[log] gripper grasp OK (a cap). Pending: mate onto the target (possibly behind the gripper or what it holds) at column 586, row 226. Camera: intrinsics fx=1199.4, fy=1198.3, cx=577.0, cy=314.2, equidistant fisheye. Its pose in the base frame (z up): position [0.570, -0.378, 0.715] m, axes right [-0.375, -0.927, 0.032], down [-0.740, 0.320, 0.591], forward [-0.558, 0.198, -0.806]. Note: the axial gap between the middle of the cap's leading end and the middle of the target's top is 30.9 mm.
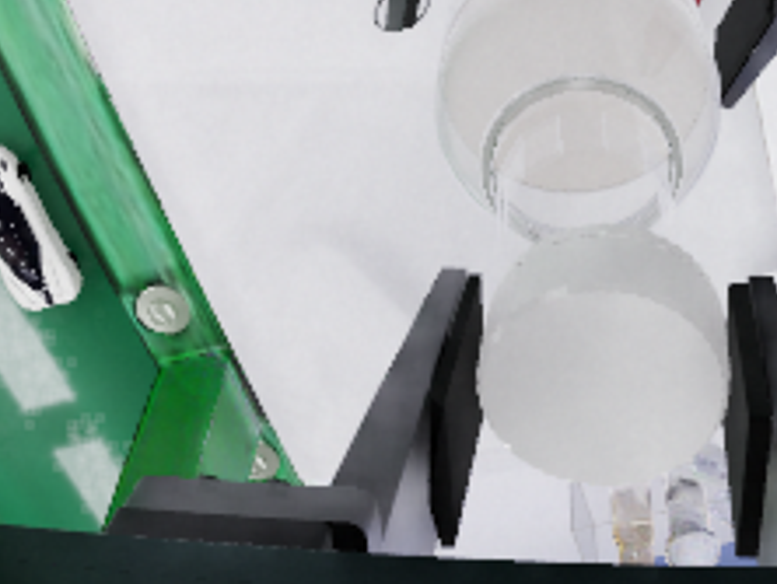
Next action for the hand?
Tilt the cap's tail end 4.2° right and 4.0° away from the camera, pivoting on its leading end. Move the cap 0.002 m left. Then guide it straight on.
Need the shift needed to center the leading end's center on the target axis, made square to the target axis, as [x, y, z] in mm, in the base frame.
[0.8, 2.0, 0.0]
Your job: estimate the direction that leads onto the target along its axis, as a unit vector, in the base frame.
[0.00, 0.00, -1.00]
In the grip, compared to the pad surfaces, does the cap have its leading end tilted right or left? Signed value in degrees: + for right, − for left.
-0.2
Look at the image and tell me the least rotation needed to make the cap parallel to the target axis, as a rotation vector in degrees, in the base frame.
[3, -5, 0]
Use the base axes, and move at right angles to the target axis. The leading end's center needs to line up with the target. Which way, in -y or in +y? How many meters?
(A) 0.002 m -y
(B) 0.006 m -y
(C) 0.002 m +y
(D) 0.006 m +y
C
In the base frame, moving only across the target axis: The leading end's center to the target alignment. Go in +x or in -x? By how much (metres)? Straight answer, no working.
+x, 0.001 m
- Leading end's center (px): (606, 326)
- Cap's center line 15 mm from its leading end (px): (603, 380)
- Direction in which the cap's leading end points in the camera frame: [0.05, -0.54, 0.84]
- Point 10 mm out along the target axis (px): (588, 256)
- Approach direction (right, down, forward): [-0.03, -0.59, 0.81]
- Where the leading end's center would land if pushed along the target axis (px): (597, 225)
